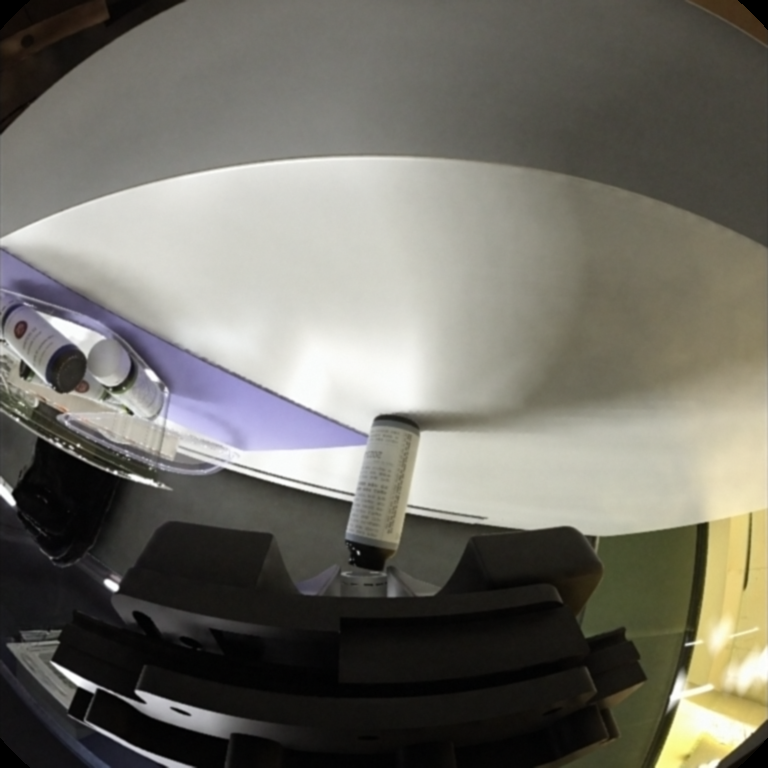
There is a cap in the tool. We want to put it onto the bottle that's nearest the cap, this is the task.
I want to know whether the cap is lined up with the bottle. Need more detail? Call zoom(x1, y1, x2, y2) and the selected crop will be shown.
zoom(320, 530, 420, 630)
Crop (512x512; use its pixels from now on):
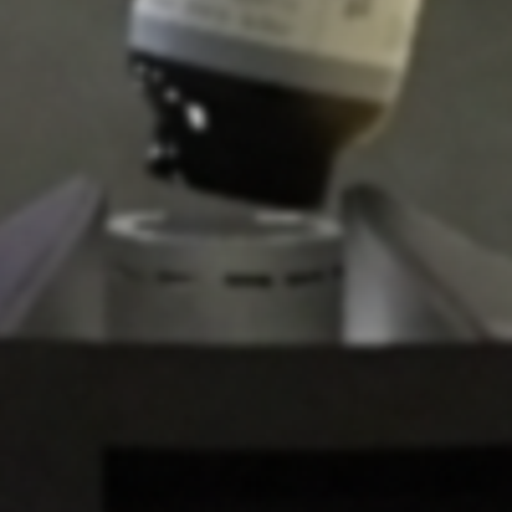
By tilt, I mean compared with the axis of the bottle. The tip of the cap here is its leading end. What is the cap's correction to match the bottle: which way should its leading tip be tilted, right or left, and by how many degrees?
Right, 12 degrees
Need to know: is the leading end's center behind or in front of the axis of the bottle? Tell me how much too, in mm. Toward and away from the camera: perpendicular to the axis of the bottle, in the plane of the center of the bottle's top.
Unclear from this view: somewhere between 7.0 mm in front and 11.0 mm behind. I'd look again from closer, or from another side.
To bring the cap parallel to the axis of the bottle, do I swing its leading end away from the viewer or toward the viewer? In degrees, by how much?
0°
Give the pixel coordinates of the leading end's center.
[225, 226]
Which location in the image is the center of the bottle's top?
[235, 190]
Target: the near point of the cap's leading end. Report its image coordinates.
[221, 242]
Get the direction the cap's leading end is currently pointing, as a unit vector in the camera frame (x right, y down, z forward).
[0.01, -0.92, 0.39]
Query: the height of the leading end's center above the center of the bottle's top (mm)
3.5 mm
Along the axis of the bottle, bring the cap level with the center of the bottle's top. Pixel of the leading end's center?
[233, 189]
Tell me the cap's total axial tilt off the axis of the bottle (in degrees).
12°
